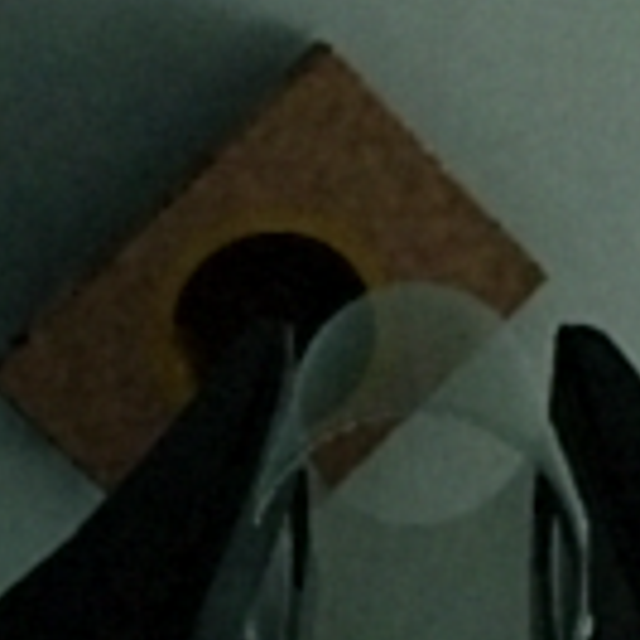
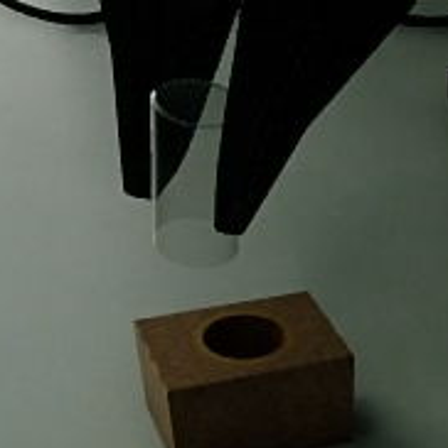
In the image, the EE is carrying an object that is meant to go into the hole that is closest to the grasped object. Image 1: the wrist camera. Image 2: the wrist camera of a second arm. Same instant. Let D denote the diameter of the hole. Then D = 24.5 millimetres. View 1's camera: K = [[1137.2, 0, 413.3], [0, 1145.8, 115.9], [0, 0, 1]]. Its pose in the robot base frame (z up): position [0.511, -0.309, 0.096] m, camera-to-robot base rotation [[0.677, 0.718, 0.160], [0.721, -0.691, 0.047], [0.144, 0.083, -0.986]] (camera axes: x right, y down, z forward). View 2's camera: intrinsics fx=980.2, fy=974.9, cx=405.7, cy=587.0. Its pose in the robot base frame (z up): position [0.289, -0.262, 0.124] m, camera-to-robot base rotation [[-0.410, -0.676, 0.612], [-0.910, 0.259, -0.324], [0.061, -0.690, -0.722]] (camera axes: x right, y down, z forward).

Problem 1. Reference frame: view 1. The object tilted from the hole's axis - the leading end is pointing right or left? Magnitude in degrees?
Right, 7°

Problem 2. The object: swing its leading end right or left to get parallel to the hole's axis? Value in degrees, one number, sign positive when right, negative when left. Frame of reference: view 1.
-7

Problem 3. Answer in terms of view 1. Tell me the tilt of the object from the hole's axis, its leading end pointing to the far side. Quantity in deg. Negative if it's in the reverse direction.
5

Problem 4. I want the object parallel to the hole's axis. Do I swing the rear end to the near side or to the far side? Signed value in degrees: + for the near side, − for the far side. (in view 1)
-5

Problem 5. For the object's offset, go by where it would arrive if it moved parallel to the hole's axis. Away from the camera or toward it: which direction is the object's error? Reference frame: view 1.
Away from the camera.

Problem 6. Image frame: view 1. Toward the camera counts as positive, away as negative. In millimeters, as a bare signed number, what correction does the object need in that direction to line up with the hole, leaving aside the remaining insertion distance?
3.3
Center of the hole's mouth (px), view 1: (274,333)
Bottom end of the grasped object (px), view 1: (415,403)
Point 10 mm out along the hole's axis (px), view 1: (276,358)
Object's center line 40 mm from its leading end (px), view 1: (414,581)
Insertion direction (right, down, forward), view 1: [-0.14, -0.08, 0.99]
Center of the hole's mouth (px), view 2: (244,336)
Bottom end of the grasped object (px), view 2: (196,242)
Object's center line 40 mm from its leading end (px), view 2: (198,103)
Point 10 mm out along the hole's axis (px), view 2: (242,306)
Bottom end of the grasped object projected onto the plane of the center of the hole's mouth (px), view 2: (204,326)
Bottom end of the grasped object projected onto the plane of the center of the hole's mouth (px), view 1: (383,330)

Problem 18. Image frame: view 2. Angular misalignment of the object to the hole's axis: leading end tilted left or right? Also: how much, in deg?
Left, 6°

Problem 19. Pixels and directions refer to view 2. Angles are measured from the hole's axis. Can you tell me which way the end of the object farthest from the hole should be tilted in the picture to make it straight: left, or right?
Left

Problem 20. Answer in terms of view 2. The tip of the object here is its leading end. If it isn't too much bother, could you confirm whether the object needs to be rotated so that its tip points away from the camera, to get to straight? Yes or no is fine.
No

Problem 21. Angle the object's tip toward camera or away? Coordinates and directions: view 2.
toward
